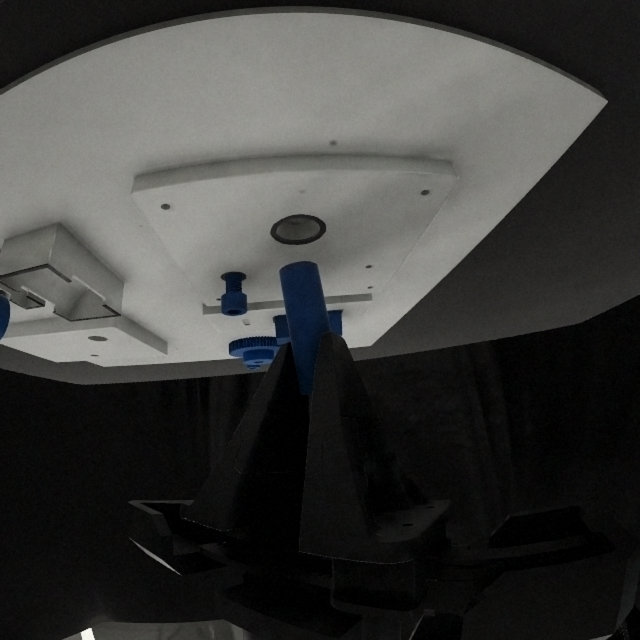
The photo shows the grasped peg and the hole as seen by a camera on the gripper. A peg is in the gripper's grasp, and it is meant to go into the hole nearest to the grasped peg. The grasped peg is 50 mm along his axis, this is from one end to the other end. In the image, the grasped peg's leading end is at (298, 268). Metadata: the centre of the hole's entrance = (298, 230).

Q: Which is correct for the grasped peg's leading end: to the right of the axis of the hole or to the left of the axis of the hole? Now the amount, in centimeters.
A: Left, 0.1 cm

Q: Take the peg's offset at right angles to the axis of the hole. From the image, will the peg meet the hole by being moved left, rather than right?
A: No

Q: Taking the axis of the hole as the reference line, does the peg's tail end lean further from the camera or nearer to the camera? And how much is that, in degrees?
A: Further, 6°

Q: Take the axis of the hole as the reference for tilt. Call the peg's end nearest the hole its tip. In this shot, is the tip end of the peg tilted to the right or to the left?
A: It's tilted to the left.

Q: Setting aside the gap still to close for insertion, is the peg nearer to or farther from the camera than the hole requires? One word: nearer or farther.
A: farther

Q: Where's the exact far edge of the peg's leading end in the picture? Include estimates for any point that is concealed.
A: (298, 274)

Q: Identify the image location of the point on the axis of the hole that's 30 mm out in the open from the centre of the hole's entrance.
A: (305, 302)

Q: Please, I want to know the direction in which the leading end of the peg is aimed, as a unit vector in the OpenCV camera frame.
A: [-0.18, -0.97, 0.17]

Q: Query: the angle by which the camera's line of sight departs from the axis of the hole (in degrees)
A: 57°

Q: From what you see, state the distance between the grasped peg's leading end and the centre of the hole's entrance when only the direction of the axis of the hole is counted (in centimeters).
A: 1.1 cm

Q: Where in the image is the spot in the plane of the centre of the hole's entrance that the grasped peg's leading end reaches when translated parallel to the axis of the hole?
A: (296, 244)

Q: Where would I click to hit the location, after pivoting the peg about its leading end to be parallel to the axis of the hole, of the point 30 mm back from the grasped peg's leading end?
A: (305, 340)
